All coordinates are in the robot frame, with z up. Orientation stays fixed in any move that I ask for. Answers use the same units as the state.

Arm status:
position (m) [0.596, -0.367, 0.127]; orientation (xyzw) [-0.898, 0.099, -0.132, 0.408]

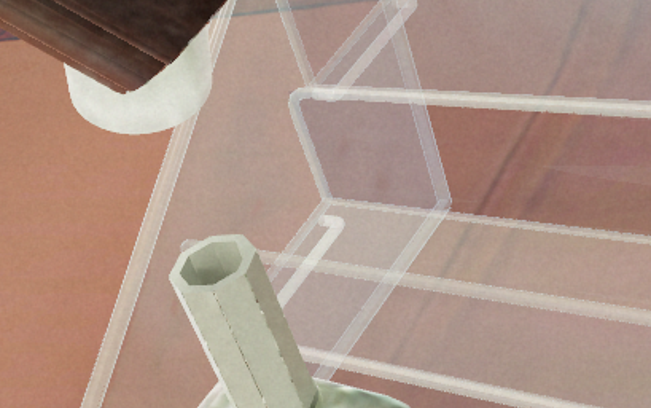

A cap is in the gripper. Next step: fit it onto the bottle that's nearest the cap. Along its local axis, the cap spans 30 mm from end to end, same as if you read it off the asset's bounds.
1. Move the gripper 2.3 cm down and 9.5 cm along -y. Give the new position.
[0.596, -0.462, 0.104]

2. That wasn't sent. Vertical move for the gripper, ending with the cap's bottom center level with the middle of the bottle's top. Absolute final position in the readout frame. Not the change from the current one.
[0.596, -0.367, 0.096]
